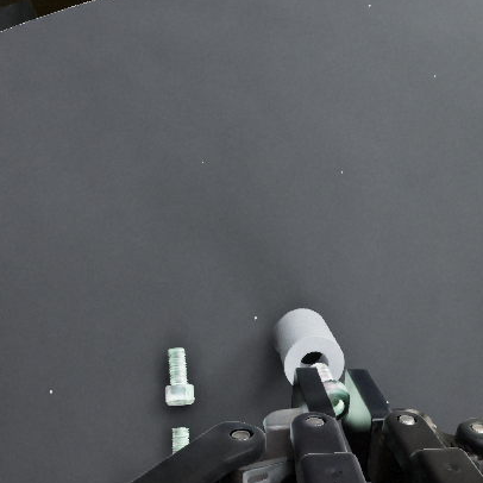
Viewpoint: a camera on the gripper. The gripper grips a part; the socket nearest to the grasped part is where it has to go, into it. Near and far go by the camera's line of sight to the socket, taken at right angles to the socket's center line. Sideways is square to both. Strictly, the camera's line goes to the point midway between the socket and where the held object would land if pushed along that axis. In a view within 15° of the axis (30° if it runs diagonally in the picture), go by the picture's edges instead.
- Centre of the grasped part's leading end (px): [318, 372]
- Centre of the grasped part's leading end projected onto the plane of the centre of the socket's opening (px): [317, 370]
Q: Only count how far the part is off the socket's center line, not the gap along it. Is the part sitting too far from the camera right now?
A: Yes
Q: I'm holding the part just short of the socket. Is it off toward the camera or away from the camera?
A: It's off away from the camera.
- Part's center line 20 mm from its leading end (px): [331, 400]
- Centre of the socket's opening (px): [314, 365]
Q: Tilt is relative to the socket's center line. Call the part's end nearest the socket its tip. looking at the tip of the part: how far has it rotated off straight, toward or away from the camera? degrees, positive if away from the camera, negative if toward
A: -6°
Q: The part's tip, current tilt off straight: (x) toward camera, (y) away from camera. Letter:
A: x
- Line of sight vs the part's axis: 31°
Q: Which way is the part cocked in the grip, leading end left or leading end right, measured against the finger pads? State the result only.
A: Left
